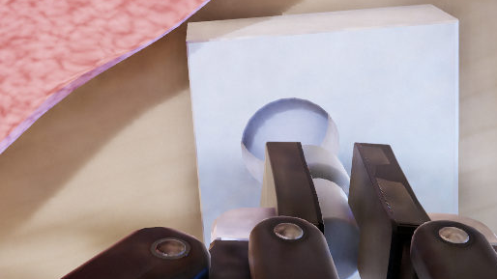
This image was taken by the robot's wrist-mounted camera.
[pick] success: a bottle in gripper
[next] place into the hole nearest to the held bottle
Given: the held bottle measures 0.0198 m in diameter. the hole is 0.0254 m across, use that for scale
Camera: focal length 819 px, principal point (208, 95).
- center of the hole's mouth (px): (290, 145)
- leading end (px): (305, 181)
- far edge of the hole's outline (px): (304, 189)
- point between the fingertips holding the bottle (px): (324, 184)
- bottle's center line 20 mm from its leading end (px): (316, 211)
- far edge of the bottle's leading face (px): (317, 216)
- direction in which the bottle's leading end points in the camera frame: [-0.01, -0.23, 0.97]
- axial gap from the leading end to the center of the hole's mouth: 10.2 mm
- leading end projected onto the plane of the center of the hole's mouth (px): (300, 167)
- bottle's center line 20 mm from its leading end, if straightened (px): (316, 213)
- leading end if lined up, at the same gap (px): (294, 158)
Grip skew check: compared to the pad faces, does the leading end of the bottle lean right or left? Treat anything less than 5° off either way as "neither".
neither
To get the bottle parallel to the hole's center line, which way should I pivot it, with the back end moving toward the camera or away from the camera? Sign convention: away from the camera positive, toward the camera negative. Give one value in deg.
1
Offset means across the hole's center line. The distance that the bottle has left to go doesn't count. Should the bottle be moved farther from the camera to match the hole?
No
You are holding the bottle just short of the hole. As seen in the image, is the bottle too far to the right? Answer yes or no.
Yes
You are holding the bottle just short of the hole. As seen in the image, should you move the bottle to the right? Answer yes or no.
No
